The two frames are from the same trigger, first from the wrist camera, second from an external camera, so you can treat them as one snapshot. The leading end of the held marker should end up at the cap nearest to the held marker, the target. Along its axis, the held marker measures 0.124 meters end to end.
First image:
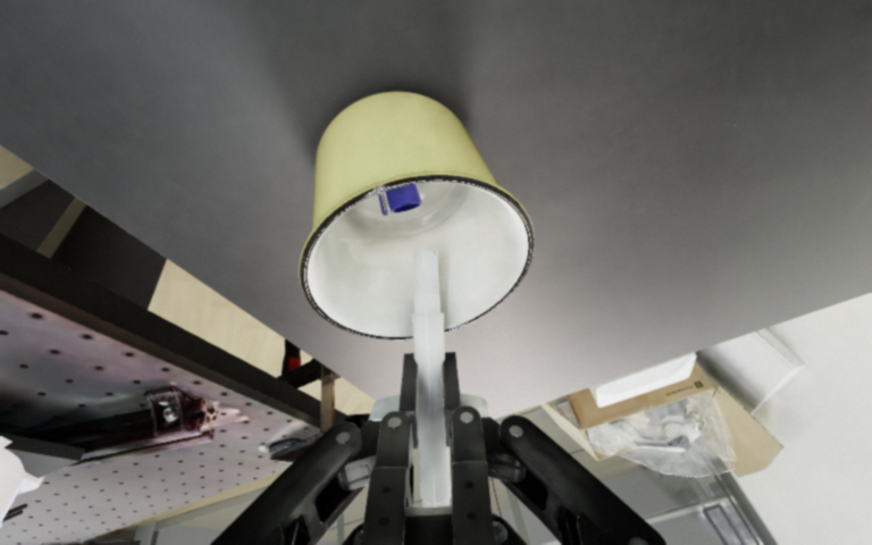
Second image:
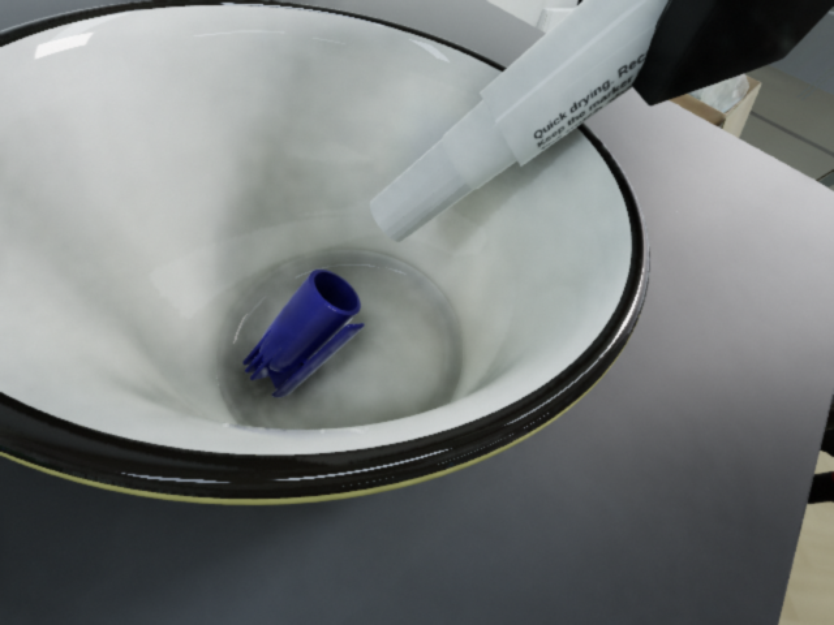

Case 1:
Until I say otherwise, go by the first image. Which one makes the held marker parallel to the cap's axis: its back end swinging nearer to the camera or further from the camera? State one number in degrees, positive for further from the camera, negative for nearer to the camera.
0
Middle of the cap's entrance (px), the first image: [406, 207]
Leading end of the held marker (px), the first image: [425, 251]
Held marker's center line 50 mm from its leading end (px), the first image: [429, 355]
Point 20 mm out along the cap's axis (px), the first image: [417, 247]
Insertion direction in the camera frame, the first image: [-0.26, -0.97, 0.02]
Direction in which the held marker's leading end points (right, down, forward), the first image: [-0.04, -1.00, 0.02]
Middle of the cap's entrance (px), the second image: [336, 291]
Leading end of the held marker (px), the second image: [388, 220]
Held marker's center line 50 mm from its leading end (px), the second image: [614, 41]
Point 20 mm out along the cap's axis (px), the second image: [385, 237]
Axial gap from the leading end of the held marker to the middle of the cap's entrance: 22.7 mm
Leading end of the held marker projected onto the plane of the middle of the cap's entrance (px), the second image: [333, 282]
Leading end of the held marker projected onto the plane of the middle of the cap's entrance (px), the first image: [412, 206]
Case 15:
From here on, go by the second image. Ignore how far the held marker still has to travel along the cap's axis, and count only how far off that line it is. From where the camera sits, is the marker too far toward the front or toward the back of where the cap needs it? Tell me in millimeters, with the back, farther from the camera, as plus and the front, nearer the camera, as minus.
+2.4 mm
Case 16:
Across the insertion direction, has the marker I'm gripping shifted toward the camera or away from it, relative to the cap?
It has shifted away from the camera.
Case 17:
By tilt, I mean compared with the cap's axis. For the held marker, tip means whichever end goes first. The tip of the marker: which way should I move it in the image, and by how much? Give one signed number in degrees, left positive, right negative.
-9°
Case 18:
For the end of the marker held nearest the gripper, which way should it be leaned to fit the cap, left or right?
left
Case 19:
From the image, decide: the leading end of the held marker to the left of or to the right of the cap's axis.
Left
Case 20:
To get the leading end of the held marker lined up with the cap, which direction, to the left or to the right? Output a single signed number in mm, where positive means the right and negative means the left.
2.1
